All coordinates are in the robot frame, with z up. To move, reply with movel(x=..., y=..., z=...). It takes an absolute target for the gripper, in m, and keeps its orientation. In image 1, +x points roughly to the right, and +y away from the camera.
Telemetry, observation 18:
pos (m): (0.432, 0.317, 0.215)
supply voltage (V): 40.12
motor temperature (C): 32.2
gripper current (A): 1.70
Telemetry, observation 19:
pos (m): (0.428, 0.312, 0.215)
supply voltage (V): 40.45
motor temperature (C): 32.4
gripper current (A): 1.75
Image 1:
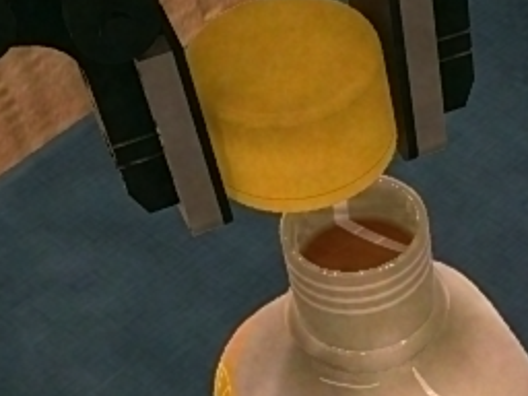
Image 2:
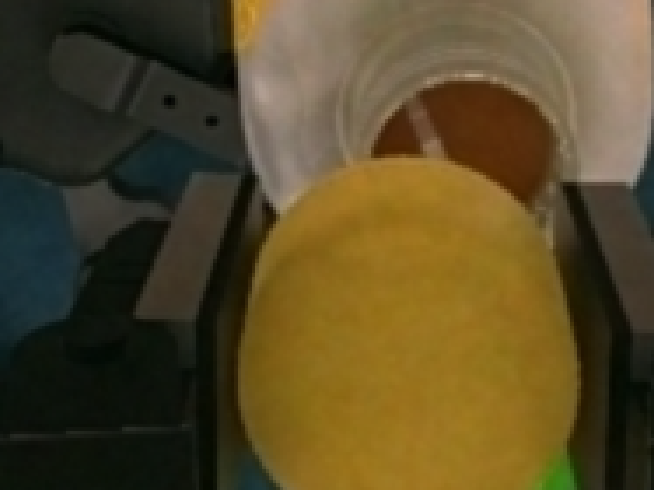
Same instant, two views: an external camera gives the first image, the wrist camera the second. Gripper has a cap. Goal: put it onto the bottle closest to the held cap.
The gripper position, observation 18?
(0.432, 0.317, 0.215)
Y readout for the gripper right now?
0.312
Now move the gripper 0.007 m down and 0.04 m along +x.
movel(x=0.468, y=0.312, z=0.208)
